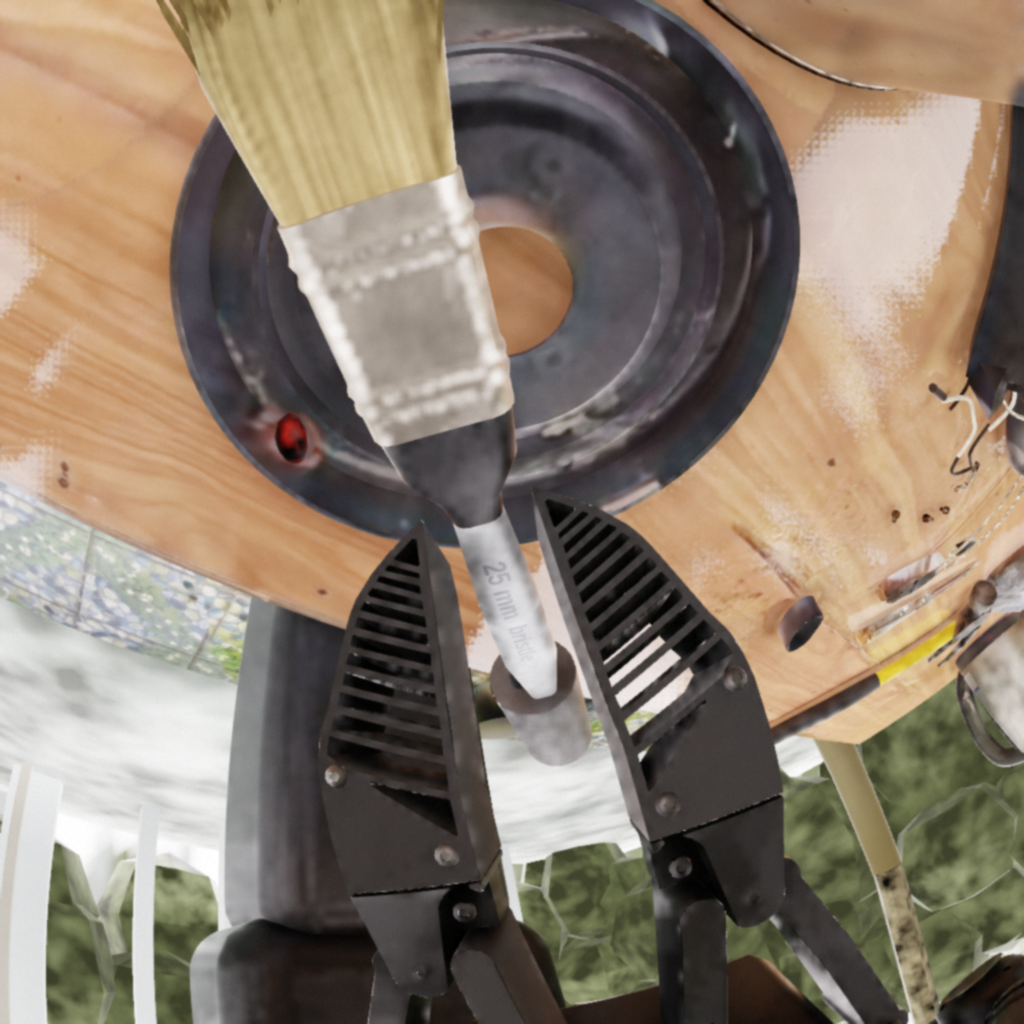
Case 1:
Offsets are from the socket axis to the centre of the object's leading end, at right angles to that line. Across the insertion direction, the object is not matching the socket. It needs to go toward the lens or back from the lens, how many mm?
Back from the lens, 8 mm.

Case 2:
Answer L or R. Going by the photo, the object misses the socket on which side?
R

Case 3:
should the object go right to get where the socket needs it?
no

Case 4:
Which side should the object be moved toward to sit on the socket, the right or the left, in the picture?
left

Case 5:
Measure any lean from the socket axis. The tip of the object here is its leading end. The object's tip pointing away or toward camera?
away

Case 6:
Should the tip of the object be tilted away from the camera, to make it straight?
No

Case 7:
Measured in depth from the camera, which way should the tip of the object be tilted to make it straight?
Toward the camera
